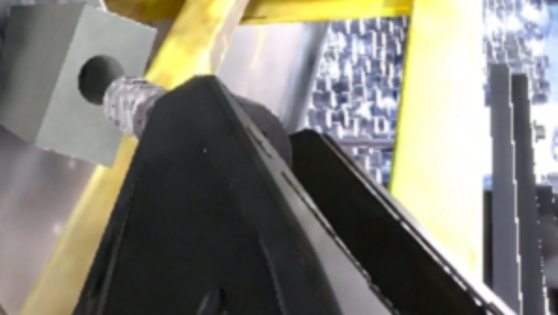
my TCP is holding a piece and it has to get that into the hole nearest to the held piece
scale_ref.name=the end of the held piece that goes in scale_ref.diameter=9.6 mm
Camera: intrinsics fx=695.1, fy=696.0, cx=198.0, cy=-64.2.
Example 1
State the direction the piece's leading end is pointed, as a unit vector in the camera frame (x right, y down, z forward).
[-0.41, 0.04, 0.91]

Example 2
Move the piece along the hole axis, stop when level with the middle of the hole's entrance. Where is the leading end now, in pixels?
[87, 89]

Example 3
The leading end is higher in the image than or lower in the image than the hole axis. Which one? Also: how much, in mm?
3 mm lower

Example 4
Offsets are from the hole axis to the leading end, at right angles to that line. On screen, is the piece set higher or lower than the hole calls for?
lower

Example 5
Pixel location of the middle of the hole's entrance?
[101, 79]

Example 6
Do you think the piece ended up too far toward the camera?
Yes

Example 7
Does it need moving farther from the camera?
Yes.

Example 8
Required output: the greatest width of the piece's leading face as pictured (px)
54

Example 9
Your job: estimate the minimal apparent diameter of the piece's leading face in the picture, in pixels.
48

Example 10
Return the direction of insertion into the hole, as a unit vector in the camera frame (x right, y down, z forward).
[-0.46, 0.10, 0.88]

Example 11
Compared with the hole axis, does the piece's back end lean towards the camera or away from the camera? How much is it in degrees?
2 deg towards

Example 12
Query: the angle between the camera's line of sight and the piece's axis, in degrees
21

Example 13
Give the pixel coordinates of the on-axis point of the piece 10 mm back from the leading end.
[145, 111]
